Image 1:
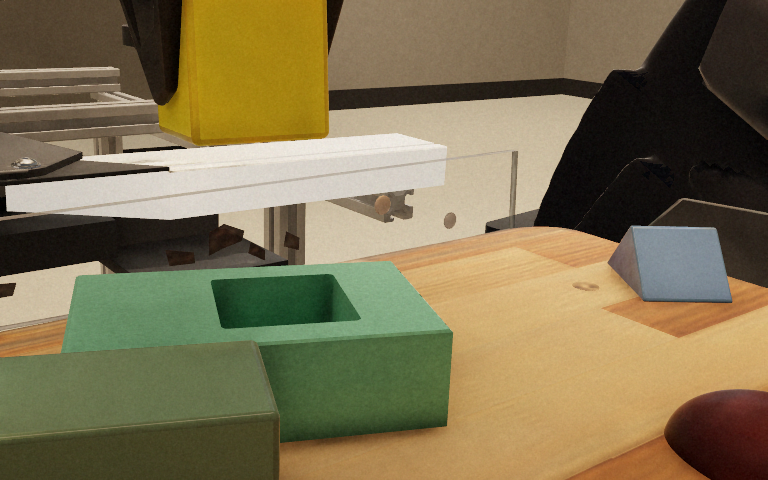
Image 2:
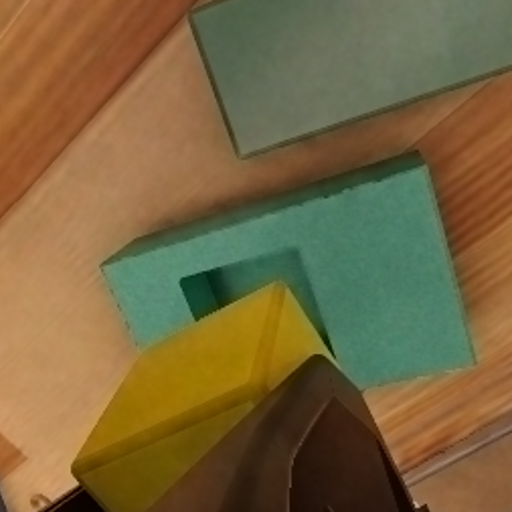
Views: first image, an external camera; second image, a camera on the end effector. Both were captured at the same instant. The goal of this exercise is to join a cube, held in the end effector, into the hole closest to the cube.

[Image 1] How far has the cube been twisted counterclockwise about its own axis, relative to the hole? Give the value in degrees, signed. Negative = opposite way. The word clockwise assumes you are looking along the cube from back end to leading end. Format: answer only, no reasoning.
11.6
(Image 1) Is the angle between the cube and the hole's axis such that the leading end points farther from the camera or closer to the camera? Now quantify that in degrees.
Closer, 3.7°
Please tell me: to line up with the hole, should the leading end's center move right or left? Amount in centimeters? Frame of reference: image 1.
Right, 0.89 cm
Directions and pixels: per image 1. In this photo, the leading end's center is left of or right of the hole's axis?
Left
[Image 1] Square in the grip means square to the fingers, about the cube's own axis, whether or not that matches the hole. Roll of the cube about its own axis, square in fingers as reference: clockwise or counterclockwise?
Clockwise
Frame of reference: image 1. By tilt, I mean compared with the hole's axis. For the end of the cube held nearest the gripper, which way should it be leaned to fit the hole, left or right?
right
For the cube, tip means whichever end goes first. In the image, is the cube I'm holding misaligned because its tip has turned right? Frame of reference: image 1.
Yes
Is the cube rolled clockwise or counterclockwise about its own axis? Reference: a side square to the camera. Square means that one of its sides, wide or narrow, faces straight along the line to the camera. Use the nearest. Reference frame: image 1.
Counterclockwise
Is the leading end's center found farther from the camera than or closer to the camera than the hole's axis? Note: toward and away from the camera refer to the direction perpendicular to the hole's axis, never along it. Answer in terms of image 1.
Closer
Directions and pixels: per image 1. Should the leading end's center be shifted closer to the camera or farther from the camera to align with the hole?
Farther
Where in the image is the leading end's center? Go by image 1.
[241, 135]
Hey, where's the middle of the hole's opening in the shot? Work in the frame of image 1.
[282, 298]
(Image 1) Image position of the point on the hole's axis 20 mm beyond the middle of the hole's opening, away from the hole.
[282, 216]
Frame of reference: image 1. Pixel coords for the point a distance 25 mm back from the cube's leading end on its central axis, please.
[236, 14]
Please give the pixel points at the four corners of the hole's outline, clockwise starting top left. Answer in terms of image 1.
[210, 279], [332, 273], [362, 320], [221, 329]
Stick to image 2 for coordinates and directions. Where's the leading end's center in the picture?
[256, 381]
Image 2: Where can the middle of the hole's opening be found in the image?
[258, 321]
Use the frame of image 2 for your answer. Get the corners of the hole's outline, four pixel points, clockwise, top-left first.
[177, 279], [296, 244], [338, 364], [224, 389]
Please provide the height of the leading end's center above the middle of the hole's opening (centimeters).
3.95 cm
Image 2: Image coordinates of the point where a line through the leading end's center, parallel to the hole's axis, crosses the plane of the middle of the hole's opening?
[288, 292]
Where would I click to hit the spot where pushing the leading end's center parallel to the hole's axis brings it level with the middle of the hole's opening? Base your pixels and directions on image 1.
[243, 309]
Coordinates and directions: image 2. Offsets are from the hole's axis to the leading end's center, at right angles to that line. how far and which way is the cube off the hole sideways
4.2 mm right
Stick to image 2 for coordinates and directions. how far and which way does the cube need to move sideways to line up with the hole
4.2 mm left
